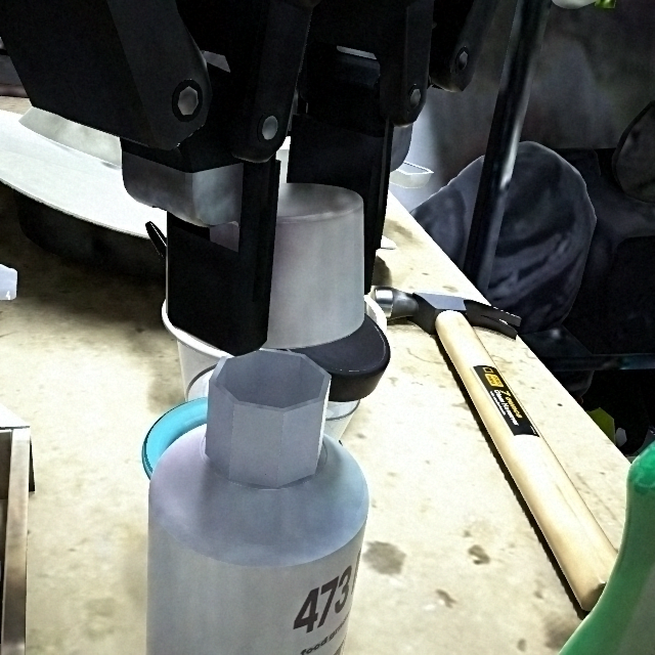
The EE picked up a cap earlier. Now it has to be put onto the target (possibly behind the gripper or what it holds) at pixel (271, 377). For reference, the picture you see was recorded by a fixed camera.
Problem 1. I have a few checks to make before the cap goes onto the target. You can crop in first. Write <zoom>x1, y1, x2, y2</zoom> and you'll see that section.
<zoom>110, 210, 500, 600</zoom>
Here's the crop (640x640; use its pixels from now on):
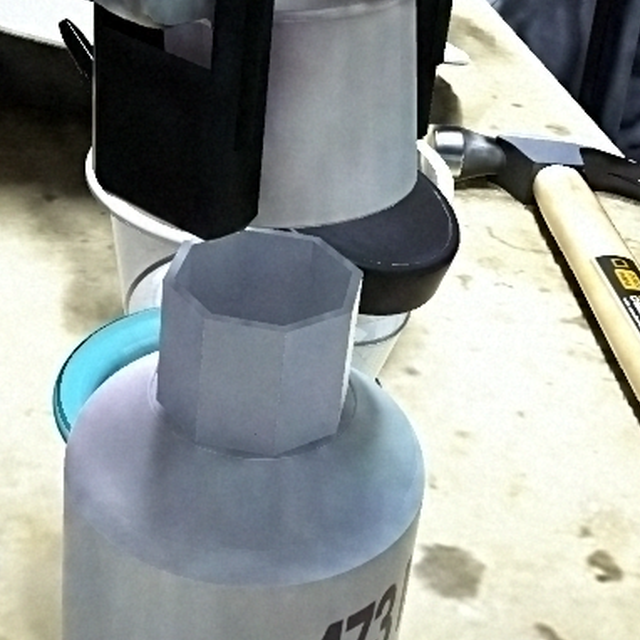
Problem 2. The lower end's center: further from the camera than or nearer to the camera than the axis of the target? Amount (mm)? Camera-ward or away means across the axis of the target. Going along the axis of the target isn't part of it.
Nearer, 1.0 mm
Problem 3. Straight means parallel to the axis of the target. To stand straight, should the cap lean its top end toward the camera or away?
toward
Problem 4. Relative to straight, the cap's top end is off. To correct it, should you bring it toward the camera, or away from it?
toward
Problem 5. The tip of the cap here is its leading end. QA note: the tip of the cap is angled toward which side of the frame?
Right
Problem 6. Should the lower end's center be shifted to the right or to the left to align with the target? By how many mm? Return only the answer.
Left, 1.9 mm
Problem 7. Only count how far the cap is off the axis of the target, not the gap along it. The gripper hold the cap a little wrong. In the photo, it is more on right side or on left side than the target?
Right side
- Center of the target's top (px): [265, 274]
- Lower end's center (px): [290, 180]
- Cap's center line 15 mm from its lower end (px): [285, 66]
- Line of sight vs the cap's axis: 69 degrees
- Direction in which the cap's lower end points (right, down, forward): [0.02, 0.93, 0.36]
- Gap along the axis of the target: 14.9 mm
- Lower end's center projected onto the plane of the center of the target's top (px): [279, 280]
